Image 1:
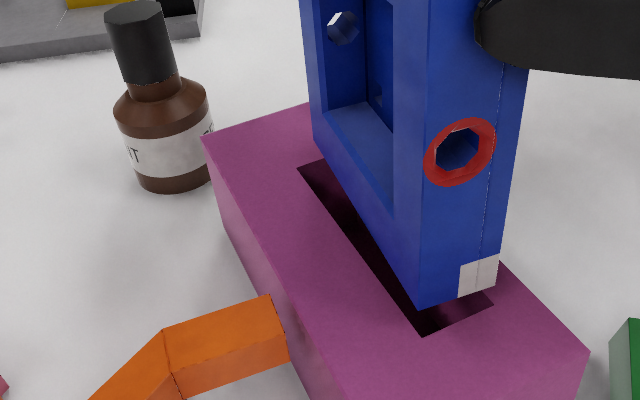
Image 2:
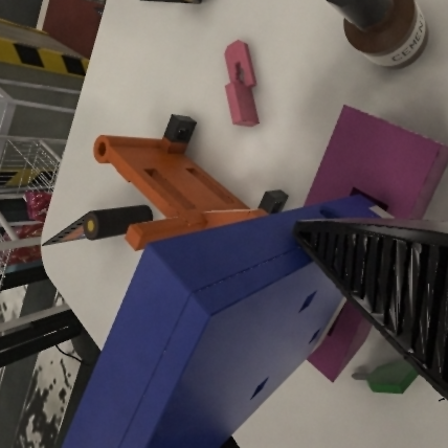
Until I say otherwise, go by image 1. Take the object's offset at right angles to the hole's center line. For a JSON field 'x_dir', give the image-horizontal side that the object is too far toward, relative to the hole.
right
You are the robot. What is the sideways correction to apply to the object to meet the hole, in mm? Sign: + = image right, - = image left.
-3 mm
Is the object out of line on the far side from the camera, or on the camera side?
On the far side from the camera, 2 mm.
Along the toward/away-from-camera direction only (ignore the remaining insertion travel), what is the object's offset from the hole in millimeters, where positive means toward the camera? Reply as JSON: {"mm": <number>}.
{"mm": -2}
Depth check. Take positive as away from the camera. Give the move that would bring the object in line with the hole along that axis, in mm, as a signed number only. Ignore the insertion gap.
-2
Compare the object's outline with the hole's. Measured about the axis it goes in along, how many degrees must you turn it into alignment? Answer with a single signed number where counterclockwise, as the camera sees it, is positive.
+6 degrees
